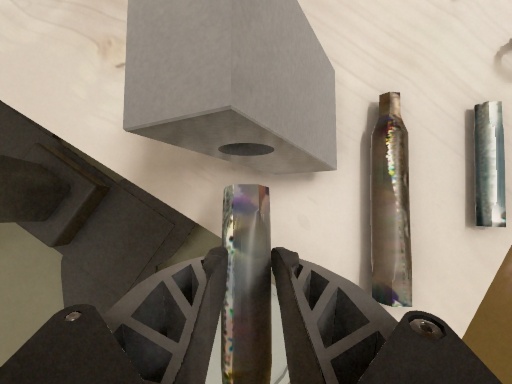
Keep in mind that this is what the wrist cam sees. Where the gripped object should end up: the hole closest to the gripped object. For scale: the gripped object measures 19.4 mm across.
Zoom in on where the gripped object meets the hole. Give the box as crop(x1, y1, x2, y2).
crop(90, 80, 390, 380)
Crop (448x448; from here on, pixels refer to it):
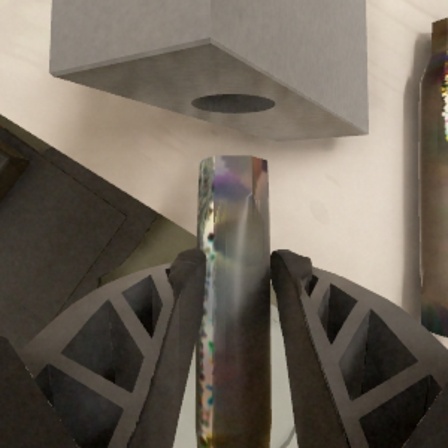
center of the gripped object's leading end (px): (233, 160)
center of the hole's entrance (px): (233, 104)
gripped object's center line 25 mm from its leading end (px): (233, 254)
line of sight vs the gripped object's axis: 82 deg
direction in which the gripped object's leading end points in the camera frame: [-0.01, -0.99, 0.13]
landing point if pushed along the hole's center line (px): (233, 109)
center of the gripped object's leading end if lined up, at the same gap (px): (233, 158)
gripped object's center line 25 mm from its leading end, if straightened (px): (233, 254)

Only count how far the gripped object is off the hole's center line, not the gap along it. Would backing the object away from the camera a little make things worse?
Yes

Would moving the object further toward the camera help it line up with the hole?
Yes

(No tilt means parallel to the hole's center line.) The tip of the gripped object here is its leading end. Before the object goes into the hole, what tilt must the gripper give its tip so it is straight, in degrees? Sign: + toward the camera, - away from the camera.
+3°

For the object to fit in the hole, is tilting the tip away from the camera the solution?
No
